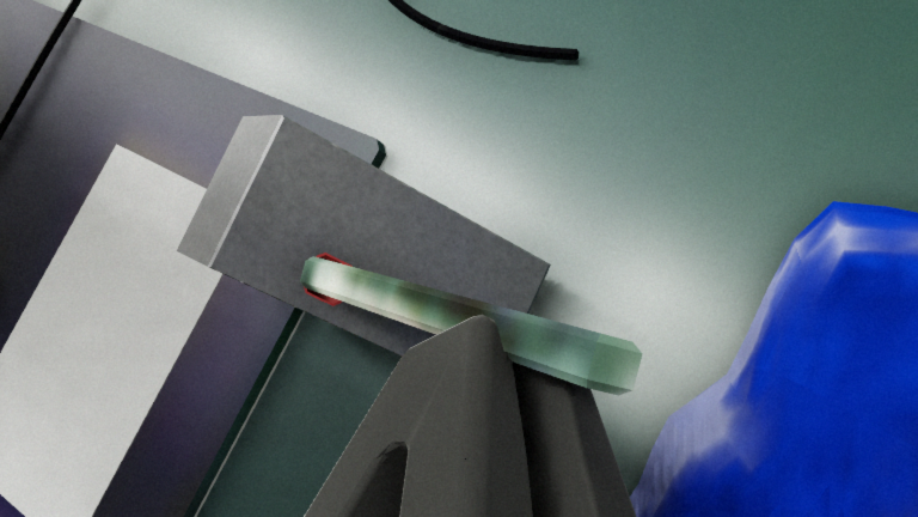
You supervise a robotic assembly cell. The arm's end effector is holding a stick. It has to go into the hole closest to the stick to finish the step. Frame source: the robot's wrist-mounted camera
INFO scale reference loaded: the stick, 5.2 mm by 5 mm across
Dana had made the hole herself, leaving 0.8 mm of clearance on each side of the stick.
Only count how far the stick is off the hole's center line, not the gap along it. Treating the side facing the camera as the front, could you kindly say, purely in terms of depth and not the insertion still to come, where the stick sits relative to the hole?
In front of it
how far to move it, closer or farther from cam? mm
farther, 5.0 mm
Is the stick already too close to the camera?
Yes
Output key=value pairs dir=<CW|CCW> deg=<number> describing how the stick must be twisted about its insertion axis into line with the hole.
dir=CW deg=11
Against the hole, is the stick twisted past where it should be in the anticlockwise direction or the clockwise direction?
anticlockwise
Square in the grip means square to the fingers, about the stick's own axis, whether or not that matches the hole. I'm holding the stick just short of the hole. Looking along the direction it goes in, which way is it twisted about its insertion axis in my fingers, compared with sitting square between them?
Counterclockwise
